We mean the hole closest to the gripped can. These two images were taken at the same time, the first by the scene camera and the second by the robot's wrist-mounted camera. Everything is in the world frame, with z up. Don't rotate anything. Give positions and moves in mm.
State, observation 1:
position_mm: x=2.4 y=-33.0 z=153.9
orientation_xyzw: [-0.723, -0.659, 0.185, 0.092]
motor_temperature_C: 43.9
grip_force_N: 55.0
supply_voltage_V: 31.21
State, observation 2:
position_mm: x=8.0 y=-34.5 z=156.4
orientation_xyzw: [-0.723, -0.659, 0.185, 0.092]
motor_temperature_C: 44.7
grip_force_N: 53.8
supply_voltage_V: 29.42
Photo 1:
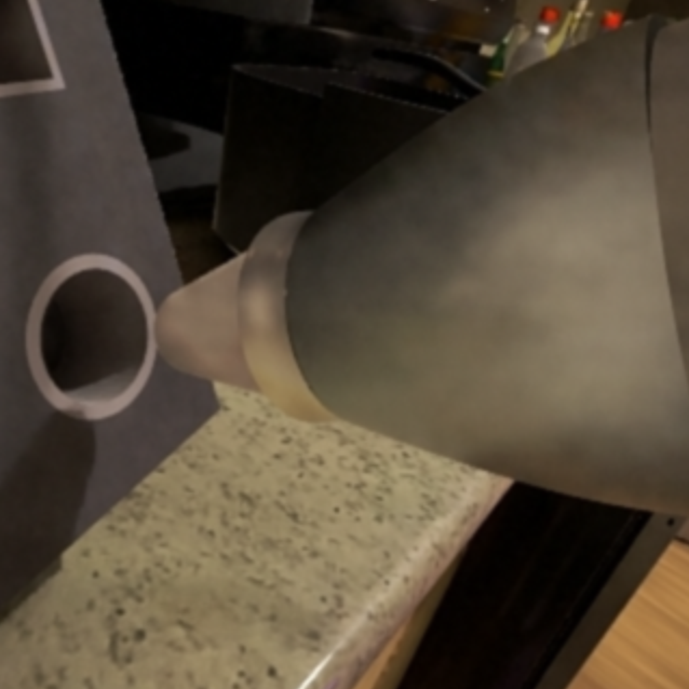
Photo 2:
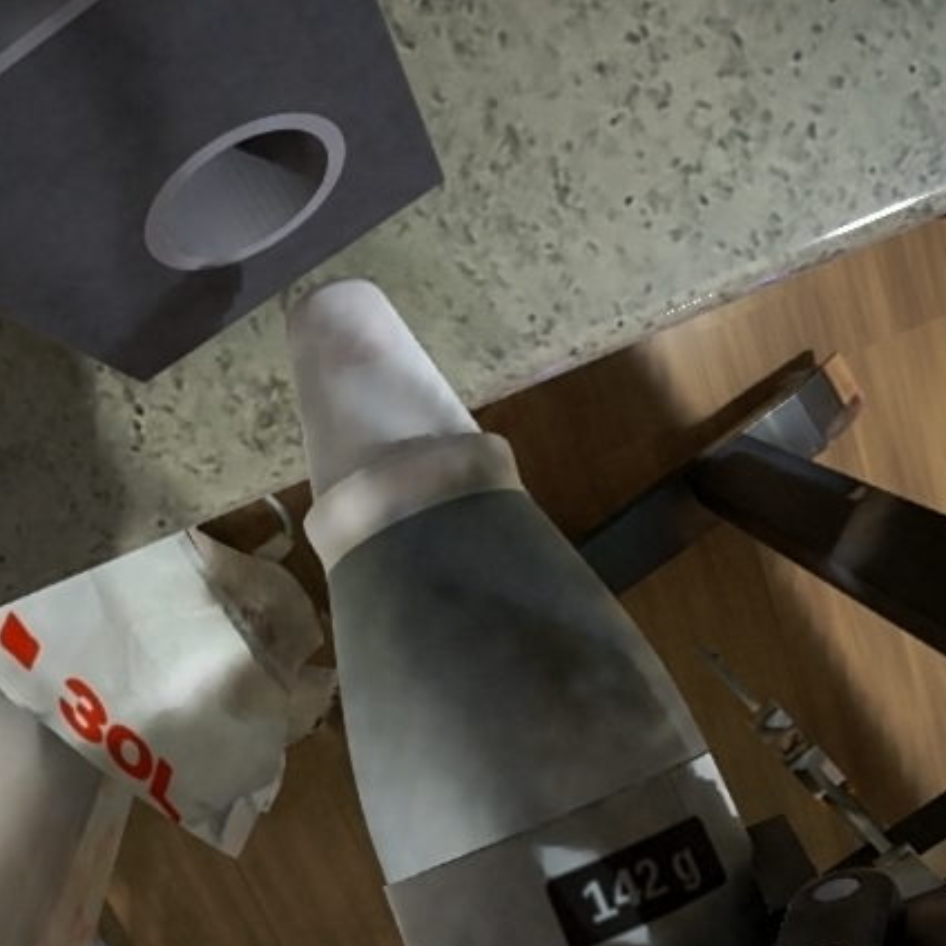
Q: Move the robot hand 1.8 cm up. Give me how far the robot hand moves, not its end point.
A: x=0.0 y=0.0 z=18.0

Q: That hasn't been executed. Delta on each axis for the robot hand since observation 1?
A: x=5.6 y=-1.5 z=2.5
